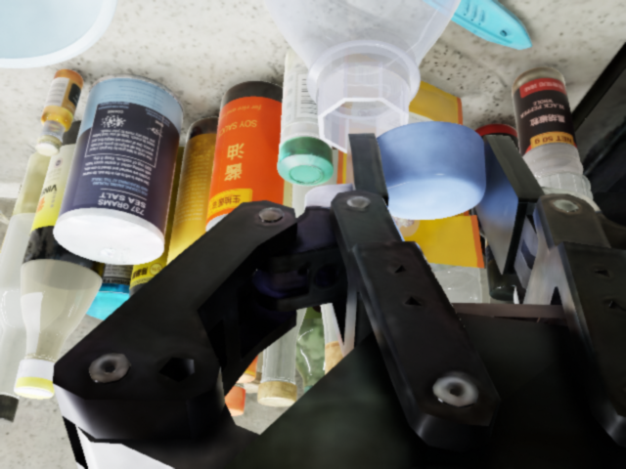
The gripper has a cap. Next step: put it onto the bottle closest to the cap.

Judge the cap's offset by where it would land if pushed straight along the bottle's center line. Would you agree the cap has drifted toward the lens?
No
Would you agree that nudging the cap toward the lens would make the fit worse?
No
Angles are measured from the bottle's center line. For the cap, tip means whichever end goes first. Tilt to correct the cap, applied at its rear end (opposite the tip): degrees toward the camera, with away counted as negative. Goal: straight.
7°
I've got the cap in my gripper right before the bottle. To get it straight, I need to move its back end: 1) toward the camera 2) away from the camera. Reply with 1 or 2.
1
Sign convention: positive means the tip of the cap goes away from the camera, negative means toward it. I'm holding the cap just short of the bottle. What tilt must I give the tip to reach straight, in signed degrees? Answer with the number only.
7
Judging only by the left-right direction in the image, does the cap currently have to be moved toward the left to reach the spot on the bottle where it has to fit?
Yes
